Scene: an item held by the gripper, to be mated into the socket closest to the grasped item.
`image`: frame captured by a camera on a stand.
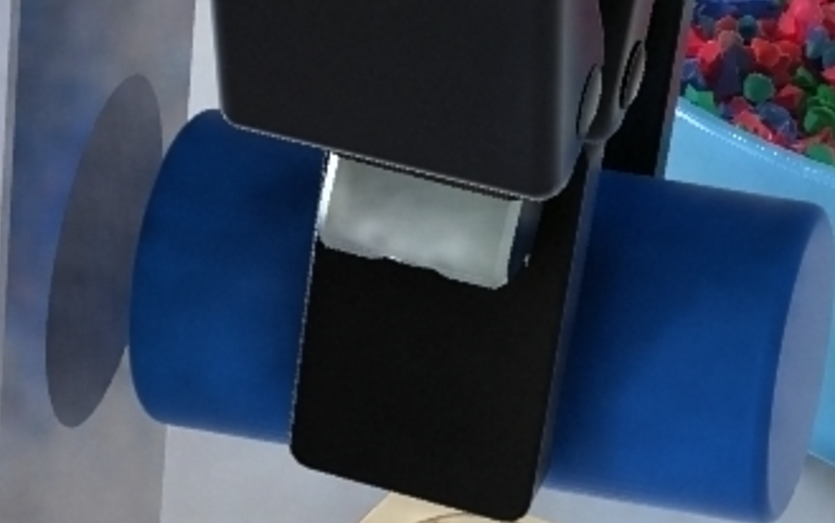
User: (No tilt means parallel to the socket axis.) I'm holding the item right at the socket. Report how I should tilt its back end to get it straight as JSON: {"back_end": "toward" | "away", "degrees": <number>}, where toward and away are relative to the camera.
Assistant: {"back_end": "away", "degrees": 3.3}
